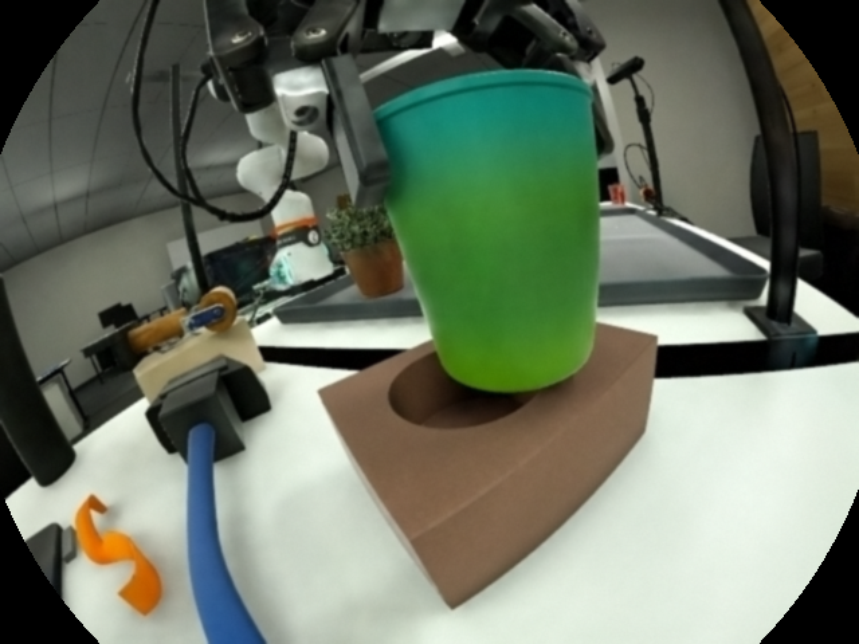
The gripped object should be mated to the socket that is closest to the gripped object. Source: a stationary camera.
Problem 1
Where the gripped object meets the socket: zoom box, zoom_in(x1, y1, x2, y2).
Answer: zoom_in(250, 20, 770, 540)
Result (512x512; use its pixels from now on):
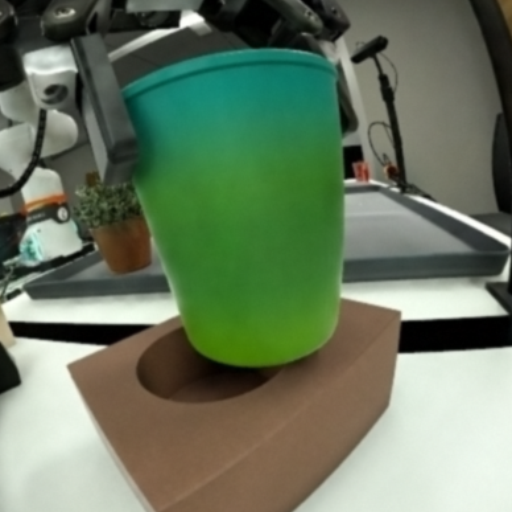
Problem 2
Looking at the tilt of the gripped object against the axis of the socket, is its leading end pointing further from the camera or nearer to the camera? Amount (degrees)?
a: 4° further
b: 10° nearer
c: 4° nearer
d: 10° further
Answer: a
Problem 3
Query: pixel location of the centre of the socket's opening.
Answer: [212, 351]
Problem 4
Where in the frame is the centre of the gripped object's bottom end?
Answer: [262, 323]
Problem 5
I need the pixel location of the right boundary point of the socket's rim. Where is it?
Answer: [289, 337]
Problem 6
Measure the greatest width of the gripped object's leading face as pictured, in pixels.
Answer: 147 px
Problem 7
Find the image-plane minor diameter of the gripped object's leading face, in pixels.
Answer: 78 px
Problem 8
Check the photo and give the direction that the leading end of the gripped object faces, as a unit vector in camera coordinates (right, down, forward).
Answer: [0.22, 0.89, 0.39]
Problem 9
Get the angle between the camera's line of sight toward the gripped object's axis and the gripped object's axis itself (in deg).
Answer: 60°
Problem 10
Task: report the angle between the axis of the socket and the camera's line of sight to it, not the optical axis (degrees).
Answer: 60°
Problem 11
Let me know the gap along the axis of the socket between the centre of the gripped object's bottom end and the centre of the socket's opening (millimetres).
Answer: 9.2 mm
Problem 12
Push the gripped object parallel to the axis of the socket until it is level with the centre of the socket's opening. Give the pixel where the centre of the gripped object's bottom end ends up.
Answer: [265, 346]
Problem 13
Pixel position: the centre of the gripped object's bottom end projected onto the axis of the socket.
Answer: [207, 329]
